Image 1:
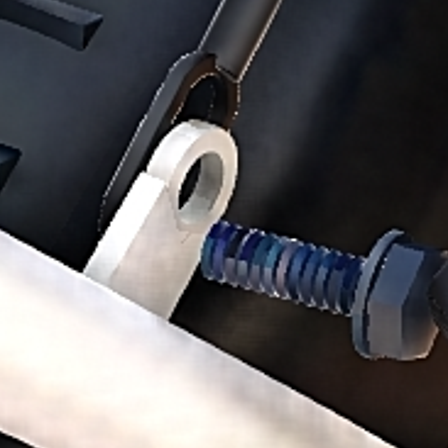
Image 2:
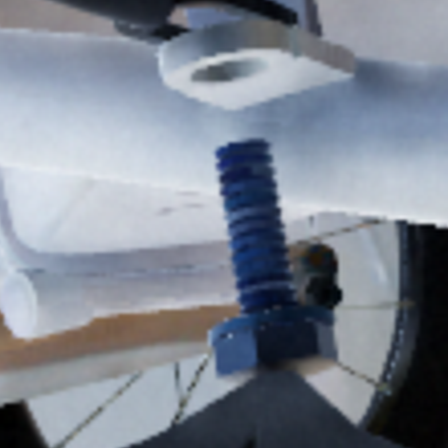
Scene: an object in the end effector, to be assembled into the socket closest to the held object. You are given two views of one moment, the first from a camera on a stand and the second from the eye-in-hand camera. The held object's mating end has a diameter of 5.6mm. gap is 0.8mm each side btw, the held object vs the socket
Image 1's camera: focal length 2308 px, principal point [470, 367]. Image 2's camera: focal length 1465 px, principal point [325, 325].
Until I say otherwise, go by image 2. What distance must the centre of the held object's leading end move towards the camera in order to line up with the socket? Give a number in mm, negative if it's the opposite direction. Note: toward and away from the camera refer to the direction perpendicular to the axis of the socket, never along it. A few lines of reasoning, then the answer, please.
Image 2: leading end at [242, 150], socket at [229, 71]
Image 1: leading end at [215, 249], socket at [201, 188]
Let g be the gap along the axis, d the offset away from image 2's camera, and s the offset to the right in image 2
s ≈ -0.1 mm
In image 2 it looks 7.5 mm out along the axis: 0.96 g + 0.26 d = 7.5
In image 1 it looks 4.9 mm across the axis (down is positive): 0.79 d + 0.62 s = 4.9
Solving: g = 6.1 mm, d = 6.3 mm
Answer: 6.3
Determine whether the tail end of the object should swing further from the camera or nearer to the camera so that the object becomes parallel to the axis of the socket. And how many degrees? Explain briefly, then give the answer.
If it were straight, the object would be seen about 78° from end-on
It's seen about 71° from end-on
Its tail end leans 78 - 71 = 7° nearer to the camera, so its leading end points further from the camera
Answer: 7° further
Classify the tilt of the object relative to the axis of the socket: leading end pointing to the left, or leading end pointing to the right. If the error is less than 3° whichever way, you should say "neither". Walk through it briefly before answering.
Leading end at [242, 150]
20 mm back along its center line: [276, 354]
If it were straight, that would be at [279, 356]
The difference has a component of 1.9 px to the left
At about 10.74 px/mm, that's 1.9 / 10.74 = 0.2 mm
Its tail end leans asin(0.2 / 20) = 1° that way, so its leading end points to the right
Answer: neither
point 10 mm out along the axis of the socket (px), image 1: [288, 220]
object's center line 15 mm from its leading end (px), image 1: [359, 288]
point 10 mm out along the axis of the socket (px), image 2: [248, 177]
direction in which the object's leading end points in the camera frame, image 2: [-0.17, -0.96, 0.20]
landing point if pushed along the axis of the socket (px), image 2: [231, 88]
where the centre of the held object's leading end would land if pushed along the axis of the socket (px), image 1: [162, 229]
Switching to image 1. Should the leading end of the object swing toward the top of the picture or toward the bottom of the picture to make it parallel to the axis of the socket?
up
